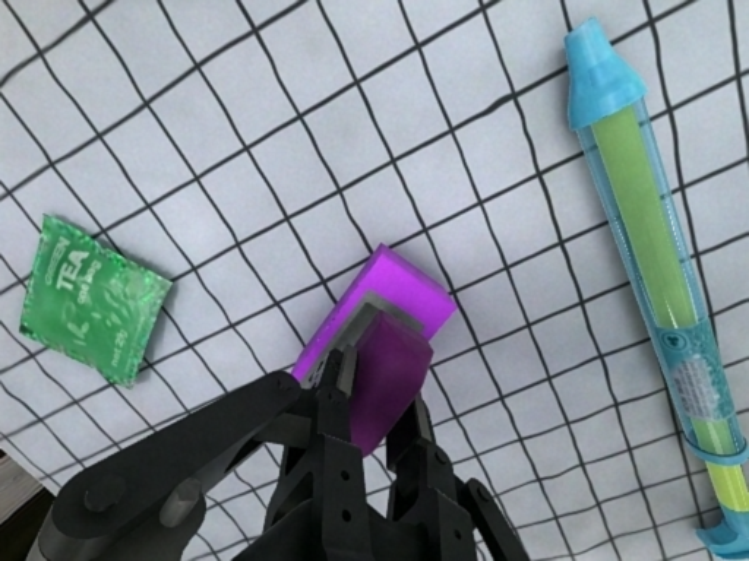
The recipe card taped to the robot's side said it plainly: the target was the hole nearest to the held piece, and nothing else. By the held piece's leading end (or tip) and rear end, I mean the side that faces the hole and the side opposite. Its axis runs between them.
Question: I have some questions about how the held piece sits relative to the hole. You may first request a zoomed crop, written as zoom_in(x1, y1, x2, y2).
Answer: zoom_in(290, 240, 510, 460)
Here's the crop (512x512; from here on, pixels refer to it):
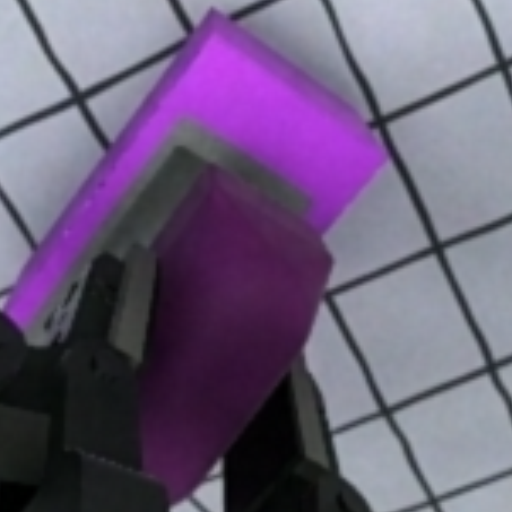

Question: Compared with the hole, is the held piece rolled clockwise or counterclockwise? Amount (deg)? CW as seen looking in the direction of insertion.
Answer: Counterclockwise, 1.0°

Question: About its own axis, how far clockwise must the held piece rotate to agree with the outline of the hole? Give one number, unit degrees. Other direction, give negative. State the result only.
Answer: 1.0

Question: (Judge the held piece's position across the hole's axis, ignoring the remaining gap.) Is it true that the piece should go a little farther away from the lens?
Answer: Yes

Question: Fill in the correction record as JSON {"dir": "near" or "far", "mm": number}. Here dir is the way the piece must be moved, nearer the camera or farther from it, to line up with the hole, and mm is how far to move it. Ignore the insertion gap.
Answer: {"dir": "far", "mm": 2.4}

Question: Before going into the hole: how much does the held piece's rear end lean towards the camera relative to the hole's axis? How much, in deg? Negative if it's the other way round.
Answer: 6.2

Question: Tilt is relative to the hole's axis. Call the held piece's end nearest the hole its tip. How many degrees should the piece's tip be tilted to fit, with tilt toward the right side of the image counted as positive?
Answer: 3.8°

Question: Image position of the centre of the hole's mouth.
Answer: (159, 272)

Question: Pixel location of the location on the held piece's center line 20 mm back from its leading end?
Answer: (194, 345)

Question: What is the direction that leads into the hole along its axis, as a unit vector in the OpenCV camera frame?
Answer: [0.02, -0.28, 0.96]

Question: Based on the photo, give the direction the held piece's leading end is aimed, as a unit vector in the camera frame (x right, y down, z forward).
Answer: [-0.06, -0.18, 0.98]

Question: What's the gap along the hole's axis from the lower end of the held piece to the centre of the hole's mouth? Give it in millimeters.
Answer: 14.3 mm

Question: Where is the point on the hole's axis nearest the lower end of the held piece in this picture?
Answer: (155, 304)

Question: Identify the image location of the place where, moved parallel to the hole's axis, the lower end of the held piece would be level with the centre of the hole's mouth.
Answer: (191, 266)
